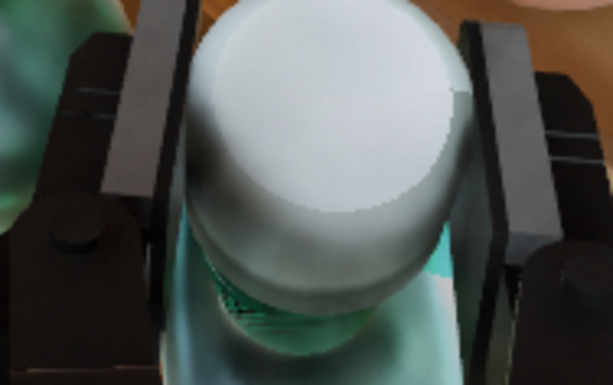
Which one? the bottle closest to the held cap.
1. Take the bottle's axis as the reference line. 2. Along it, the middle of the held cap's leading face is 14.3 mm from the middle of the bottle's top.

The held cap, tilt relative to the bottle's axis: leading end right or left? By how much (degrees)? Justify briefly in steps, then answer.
Leading end at (315, 180)
20 mm back along its center line: (329, 110)
If it were straight, that would be at (299, 124)
The difference has a component of 32.6 px right
At about 9.44 px/mm, that's 32.6 / 9.44 = 3.5 mm
Its top leans asin(3.5 / 20) = 10° that way, so its leading end points left
So: left, 10 degrees
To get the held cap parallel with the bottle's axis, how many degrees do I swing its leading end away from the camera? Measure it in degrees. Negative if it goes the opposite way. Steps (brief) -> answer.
Leading end at (315, 180)
20 mm back along its center line: (329, 110)
If it were straight, that would be at (299, 124)
The difference has a component of 5.0 px farther from the camera
At about 9.16 px/mm, that's 5.0 / 9.16 = 0.5 mm
Its top leans asin(0.5 / 20) = 1° that way, so its leading end points closer to the camera
So: 1
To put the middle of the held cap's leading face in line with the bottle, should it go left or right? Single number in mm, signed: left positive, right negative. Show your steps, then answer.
Leading end at (315, 180), bottle at (284, 221)
Gap along the axis ≈ 14.3 mm
Pushed straight on, it lands at (325, 215)
Its miss has a component of 41.1 px right
Scale that way ≈ 8.15 px/mm
Offset = 41.1 / 8.15 = 5.0 mm
So: 5.0
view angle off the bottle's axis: 16 degrees
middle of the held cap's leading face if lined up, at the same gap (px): (272, 187)
